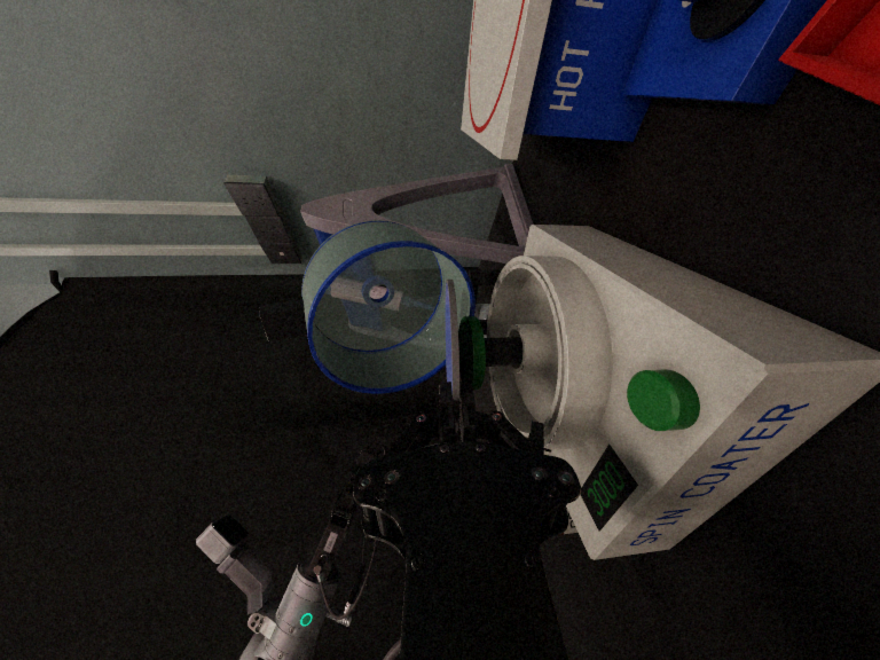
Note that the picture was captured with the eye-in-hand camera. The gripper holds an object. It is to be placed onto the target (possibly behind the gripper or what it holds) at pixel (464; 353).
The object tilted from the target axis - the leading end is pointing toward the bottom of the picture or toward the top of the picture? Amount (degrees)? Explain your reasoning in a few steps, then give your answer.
Leading end at (453, 354)
10 mm back along its center line: (440, 354)
If it were straight, that would be at (440, 354)
The difference has a component of 0.1 px toward the top of the picture
At about 1.35 px/mm, that's 0.1 / 1.35 = 0.1 mm
Its rear end leans asin(0.1 / 10) = 1° that way, so its leading end points toward the bottom of the picture
Final answer: down, 1°

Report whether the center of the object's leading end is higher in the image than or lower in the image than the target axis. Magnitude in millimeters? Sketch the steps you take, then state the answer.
Leading end at (453, 354), target at (464, 353)
Gap along the axis ≈ 7.8 mm
Pushed straight on, it lands at (463, 353)
Its miss has a component of 0.6 px toward the bottom of the picture
Scale that way ≈ 1.35 px/mm
Offset = 0.6 / 1.35 = 0.4 mm
Final answer: lower, 0.4 mm

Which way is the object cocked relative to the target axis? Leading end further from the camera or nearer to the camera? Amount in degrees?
nearer, 7°

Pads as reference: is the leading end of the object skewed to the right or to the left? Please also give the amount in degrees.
Can't tell exactly from this view: somewhere between 48° right and 98° right. I'd look again from closer, or from another side.

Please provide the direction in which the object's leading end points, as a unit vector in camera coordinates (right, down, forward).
[1.00, -0.03, 0.01]

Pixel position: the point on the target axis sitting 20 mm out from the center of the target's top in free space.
(437, 353)

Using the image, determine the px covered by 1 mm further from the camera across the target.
0.3
